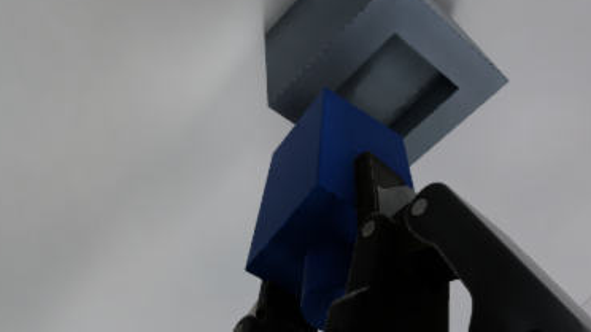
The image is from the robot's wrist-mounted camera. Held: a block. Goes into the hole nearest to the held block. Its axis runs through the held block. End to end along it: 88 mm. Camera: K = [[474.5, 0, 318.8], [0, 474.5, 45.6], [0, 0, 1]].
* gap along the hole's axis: 23.6 mm
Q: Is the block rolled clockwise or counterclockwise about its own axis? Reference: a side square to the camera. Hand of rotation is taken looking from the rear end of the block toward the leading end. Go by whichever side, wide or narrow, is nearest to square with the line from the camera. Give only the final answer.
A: clockwise
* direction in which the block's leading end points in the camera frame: [0.05, -0.36, 0.93]
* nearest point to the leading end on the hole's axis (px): (405, 123)
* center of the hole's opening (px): (392, 95)
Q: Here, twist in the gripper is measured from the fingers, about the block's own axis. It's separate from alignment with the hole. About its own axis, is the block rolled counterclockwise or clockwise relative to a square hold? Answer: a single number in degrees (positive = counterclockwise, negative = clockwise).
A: 8
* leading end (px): (336, 145)
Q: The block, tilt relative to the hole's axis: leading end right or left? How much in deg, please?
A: 7° right
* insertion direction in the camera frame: [-0.12, -0.46, 0.88]
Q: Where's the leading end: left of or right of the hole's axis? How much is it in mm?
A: 33.8 mm left
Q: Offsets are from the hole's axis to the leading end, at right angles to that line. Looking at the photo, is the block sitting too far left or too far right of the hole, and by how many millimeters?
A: Too far left, 33.8 mm
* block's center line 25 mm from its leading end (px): (336, 178)
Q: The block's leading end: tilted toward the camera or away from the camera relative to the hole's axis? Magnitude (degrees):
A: 9° away
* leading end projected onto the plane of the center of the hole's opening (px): (329, 116)
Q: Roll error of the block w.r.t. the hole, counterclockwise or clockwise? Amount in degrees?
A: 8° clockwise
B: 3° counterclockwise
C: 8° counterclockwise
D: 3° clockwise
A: C
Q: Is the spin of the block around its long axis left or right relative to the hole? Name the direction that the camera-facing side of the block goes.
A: left
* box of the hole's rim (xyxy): [322, 32, 460, 150]
